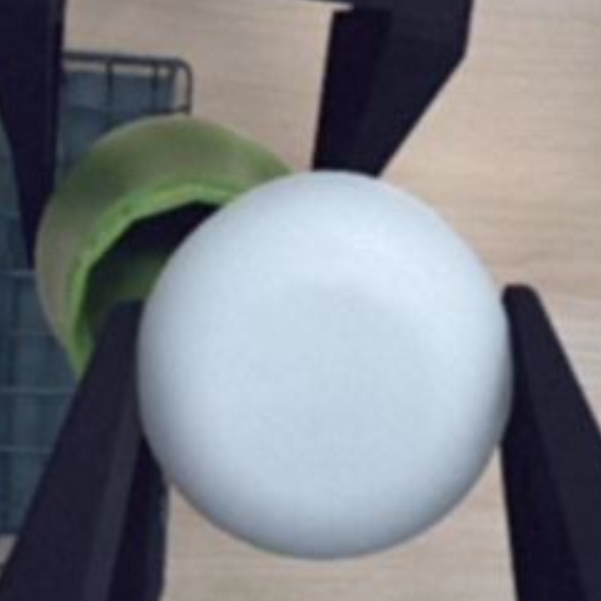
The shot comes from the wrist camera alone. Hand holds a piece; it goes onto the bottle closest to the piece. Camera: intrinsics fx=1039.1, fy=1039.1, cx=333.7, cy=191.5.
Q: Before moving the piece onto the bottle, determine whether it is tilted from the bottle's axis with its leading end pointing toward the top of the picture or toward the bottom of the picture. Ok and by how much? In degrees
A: up, 2°

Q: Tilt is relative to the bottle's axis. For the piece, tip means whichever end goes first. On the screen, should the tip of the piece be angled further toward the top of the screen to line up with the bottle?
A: No

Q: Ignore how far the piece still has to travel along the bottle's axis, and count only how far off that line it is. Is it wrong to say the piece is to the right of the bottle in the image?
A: No

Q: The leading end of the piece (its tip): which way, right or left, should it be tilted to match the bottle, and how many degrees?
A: Left, 10°
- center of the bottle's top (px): (202, 325)
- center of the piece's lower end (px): (326, 334)
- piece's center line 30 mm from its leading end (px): (325, 396)
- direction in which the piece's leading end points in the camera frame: [-0.01, -0.08, 1.00]
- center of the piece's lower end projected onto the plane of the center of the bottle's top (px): (315, 323)
